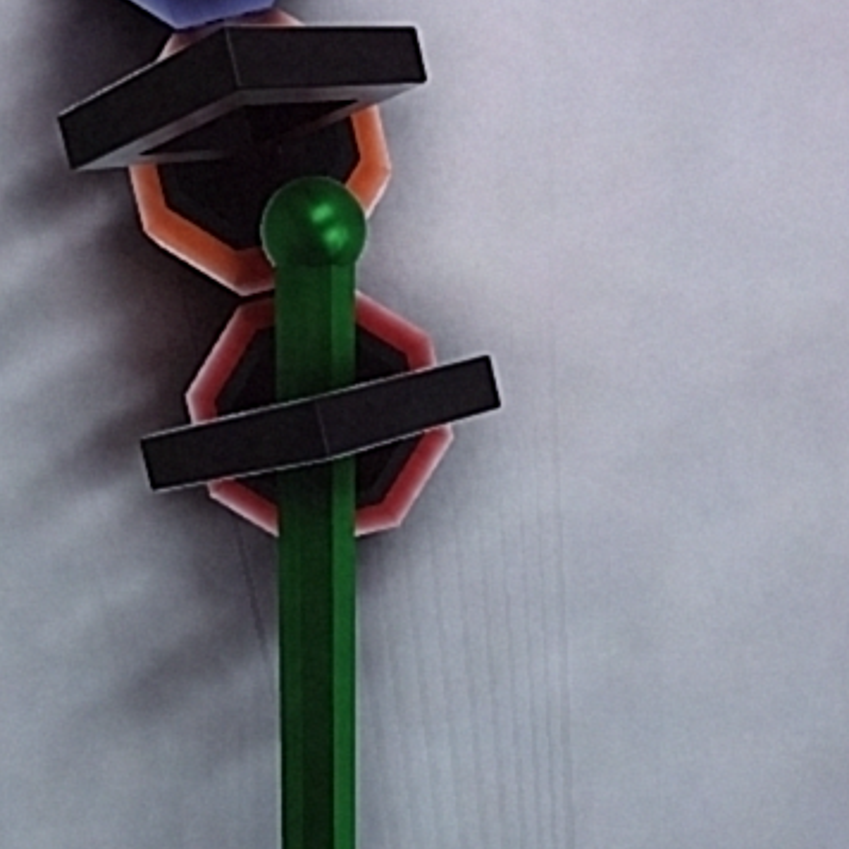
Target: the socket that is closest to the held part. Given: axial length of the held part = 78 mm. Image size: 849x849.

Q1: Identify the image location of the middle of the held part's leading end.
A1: [313, 175]
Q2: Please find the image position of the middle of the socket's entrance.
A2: [248, 126]
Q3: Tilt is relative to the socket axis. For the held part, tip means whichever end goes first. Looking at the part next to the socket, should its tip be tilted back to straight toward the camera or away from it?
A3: Its tip should be tilted back away from the camera.
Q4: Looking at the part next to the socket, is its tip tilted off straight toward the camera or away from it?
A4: Its tip is tilted off toward the camera.
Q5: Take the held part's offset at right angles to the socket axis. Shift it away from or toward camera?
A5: Away
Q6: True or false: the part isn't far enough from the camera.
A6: True
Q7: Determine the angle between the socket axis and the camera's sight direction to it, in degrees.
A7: 80 deg
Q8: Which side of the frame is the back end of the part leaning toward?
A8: Left
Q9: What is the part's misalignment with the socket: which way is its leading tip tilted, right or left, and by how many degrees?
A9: Right, 13 degrees
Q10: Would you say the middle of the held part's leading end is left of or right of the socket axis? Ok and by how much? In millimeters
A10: right, 3 mm
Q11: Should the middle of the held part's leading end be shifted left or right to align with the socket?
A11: left
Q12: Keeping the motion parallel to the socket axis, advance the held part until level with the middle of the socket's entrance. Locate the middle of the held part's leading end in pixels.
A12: [296, 103]
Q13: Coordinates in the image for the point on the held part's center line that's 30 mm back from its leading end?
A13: [317, 747]
